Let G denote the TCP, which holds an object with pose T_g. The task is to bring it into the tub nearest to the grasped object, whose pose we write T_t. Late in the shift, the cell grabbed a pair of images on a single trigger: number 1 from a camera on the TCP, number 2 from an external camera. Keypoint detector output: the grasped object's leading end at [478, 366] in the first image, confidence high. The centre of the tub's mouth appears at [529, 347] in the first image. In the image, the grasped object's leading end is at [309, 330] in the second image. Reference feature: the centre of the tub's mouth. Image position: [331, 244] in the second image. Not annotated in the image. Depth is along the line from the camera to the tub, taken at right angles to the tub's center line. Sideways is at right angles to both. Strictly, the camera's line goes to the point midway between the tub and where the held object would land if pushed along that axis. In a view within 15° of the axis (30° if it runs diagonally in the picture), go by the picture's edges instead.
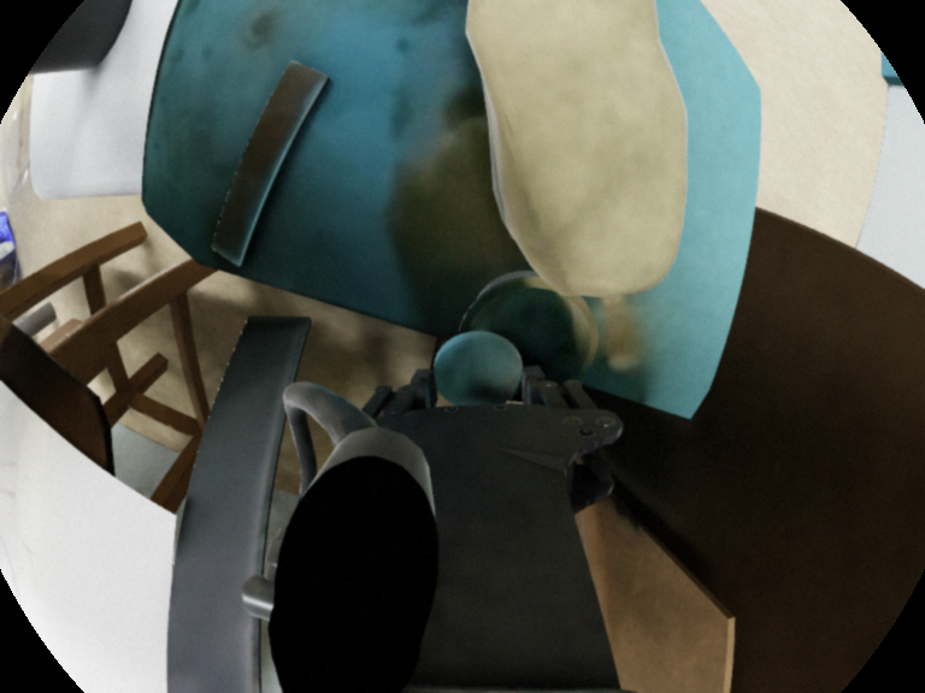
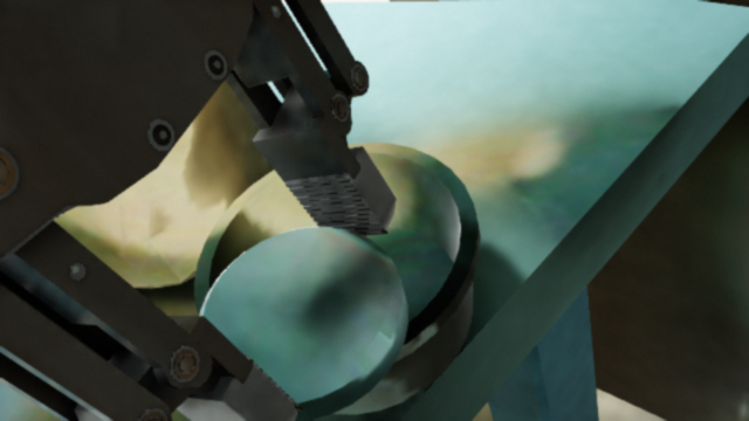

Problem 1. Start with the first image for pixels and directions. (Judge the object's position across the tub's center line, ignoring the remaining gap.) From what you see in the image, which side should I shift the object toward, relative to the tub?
The right

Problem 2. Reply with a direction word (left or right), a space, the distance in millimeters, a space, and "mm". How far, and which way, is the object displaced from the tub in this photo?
left 26 mm

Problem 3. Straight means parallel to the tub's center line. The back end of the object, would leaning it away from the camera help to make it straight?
No

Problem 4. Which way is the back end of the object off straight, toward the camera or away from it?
Away from the camera, by 2.8°.

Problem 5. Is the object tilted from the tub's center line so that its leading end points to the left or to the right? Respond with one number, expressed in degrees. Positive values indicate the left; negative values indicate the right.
0.8

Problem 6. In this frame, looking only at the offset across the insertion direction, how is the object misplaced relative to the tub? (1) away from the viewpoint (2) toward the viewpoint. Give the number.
1
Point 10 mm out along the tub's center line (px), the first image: [531, 357]
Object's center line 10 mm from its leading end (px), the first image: [478, 378]
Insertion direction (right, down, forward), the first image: [0.05, -0.52, 0.85]
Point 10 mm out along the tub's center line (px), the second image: [318, 218]
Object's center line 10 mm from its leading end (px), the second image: [296, 304]
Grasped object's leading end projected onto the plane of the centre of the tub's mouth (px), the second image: [315, 340]
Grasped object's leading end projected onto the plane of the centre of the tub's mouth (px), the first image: [478, 361]

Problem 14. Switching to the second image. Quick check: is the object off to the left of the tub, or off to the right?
It's off to the left.
